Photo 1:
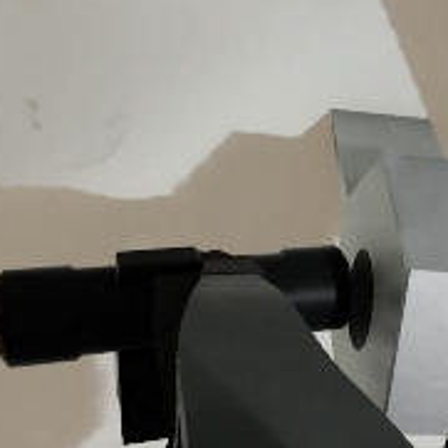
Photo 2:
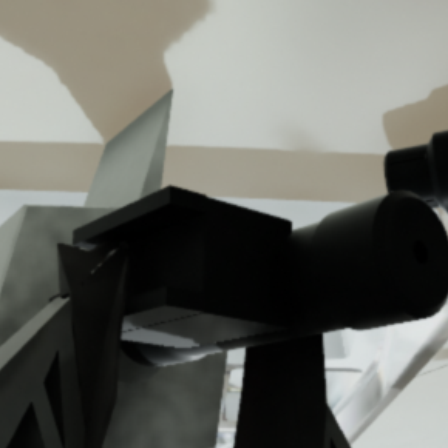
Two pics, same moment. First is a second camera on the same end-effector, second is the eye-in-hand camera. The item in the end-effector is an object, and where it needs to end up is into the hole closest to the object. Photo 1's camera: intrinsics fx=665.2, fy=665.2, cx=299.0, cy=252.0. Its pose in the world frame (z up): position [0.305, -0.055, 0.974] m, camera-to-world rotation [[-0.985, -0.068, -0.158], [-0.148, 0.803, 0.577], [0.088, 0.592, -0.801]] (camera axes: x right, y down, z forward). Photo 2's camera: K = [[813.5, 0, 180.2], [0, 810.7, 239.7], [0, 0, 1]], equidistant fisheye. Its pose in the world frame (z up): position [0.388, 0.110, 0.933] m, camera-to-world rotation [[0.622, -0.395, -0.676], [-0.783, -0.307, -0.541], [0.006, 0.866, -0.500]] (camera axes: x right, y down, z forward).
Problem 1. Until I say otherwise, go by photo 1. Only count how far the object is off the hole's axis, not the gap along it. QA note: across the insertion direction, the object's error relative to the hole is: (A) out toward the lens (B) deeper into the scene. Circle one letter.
A
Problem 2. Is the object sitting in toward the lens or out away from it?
in
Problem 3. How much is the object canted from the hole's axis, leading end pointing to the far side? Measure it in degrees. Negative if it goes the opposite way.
+8
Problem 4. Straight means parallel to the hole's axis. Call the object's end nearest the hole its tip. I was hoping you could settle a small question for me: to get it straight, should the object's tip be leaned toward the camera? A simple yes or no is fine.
Yes
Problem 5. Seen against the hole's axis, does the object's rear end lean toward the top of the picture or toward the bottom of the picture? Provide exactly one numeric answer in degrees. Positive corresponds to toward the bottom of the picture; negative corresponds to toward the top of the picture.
+9
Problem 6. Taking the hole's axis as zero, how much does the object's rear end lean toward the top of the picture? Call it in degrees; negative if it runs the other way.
-9
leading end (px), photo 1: (340, 286)
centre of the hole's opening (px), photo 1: (359, 299)
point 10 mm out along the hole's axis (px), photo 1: (312, 296)
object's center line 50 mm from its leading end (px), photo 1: (84, 311)
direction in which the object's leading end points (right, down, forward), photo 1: [0.95, -0.08, 0.30]
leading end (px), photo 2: (147, 321)
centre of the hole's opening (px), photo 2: (123, 330)
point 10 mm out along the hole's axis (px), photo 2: (154, 312)
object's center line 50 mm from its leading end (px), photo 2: (343, 272)
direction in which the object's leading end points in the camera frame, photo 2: [-0.59, 0.22, 0.78]
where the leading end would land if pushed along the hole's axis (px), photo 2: (133, 329)
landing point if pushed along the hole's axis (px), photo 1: (361, 287)
